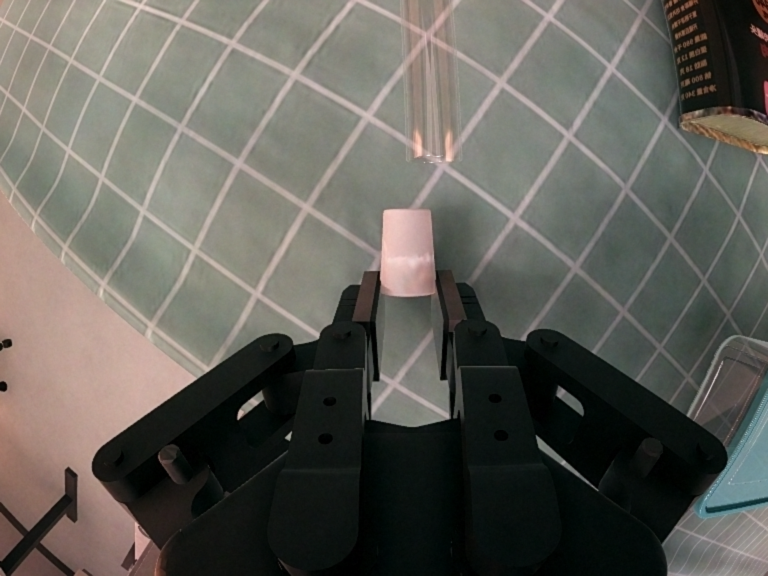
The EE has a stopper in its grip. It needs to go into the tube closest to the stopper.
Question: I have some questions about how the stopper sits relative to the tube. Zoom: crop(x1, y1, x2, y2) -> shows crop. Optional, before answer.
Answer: crop(310, 100, 530, 320)
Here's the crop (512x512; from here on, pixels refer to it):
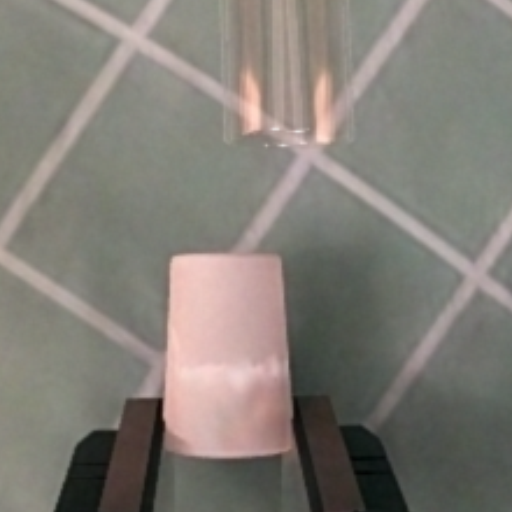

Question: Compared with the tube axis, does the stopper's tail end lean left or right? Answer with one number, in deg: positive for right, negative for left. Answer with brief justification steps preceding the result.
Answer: Leading end at (226, 255)
20 mm back along its center line: (227, 392)
If it were straight, that would be at (228, 390)
The difference has a component of 0.4 px left
At about 6.78 px/mm, that's 0.4 / 6.78 = 0.1 mm
Its tail end leans asin(0.1 / 20) = 0° that way
So: 0

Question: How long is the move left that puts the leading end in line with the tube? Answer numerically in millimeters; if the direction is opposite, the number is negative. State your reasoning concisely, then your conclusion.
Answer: Leading end at (226, 255), tube at (289, 141)
Gap along the axis ≈ 17.3 mm
Pushed straight in, it lands at (222, 136)
Its miss has a component of 66.3 px left
Scale that way ≈ 6.77 px/mm
Offset = 66.3 / 6.77 = 9.8 mm
So: -9.8
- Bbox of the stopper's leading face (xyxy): [170, 252, 280, 257]
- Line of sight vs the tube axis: 84°
